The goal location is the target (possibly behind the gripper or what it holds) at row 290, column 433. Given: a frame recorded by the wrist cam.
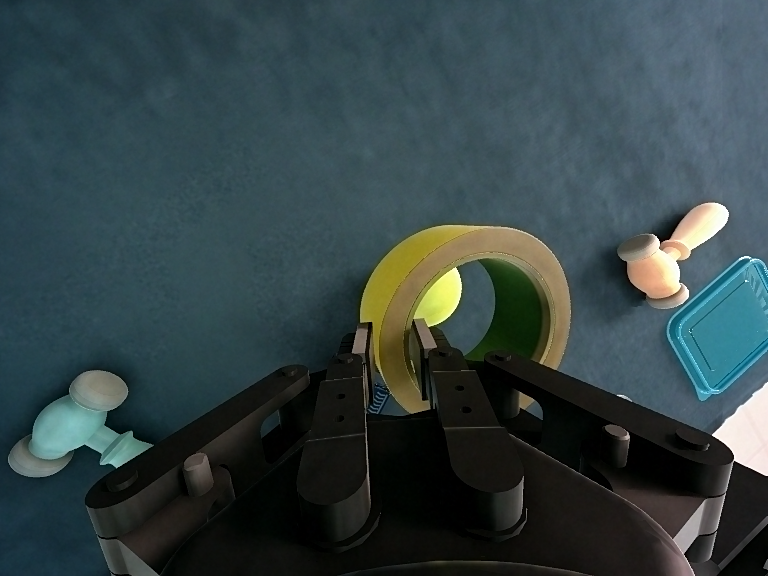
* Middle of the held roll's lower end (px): (441, 308)
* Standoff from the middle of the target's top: 31.2 mm
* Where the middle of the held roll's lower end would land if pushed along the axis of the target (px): (426, 303)
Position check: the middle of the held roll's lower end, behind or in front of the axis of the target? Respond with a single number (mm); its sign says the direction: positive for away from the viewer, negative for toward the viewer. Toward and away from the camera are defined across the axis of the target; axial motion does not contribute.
-2.8
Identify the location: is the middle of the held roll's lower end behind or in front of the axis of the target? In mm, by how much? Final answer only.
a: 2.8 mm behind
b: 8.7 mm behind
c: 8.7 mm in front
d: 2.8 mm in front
d
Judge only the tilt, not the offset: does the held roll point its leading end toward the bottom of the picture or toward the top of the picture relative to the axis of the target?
Up
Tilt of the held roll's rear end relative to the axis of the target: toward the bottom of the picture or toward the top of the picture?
Down
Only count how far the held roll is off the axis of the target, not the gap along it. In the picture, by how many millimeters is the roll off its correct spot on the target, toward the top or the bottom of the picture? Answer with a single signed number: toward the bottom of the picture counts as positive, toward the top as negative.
+10.2 mm
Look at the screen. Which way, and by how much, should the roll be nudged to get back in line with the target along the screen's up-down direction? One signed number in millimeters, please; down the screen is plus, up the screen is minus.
-10.2 mm
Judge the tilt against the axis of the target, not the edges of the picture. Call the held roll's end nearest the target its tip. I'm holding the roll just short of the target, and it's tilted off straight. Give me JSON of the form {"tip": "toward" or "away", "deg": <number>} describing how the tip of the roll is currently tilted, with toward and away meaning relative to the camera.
{"tip": "toward", "deg": 6}
